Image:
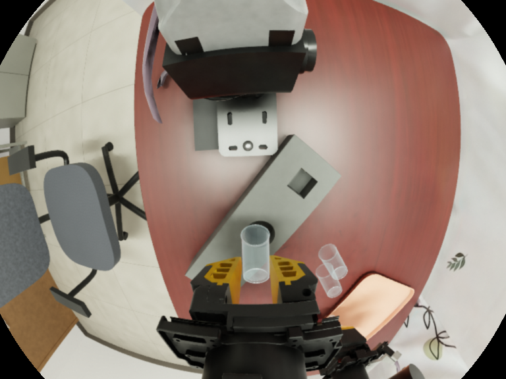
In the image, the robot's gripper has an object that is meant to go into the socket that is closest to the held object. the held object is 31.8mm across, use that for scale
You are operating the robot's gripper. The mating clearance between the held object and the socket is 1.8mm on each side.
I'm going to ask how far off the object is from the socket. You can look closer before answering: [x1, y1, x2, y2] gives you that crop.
[190, 160, 320, 290]
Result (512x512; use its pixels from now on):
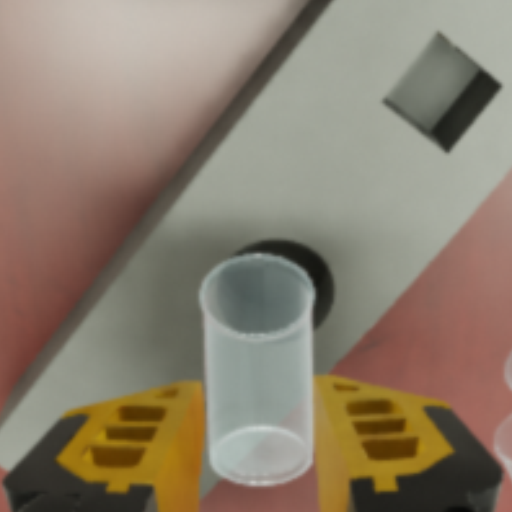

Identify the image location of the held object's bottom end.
(257, 296)

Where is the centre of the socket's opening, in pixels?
(275, 293)

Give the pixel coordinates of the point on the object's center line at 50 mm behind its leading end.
(260, 440)

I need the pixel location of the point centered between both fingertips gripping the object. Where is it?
(259, 401)

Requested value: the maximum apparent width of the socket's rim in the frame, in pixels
119 px

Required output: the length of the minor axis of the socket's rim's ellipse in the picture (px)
104 px

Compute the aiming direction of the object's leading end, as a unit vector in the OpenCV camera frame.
[-0.01, -0.49, 0.87]

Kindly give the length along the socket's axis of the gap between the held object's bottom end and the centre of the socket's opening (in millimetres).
14.4 mm

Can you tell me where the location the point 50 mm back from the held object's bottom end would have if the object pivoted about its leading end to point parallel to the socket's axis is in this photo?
(256, 401)

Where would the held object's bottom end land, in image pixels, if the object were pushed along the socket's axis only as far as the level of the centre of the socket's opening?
(257, 273)

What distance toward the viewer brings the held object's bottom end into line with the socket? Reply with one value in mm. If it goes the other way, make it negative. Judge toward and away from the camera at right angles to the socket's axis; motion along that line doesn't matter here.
-6.7

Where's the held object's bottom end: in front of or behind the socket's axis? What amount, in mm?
In front, 6.7 mm

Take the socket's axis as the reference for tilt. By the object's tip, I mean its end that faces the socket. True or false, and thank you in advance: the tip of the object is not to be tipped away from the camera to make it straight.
False

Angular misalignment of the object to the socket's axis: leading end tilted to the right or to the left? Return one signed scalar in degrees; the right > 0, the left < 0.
-1

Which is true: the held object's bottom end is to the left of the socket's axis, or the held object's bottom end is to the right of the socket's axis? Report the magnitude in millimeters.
Left, 5.3 mm

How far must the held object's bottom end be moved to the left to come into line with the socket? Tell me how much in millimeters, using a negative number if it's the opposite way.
-5.3
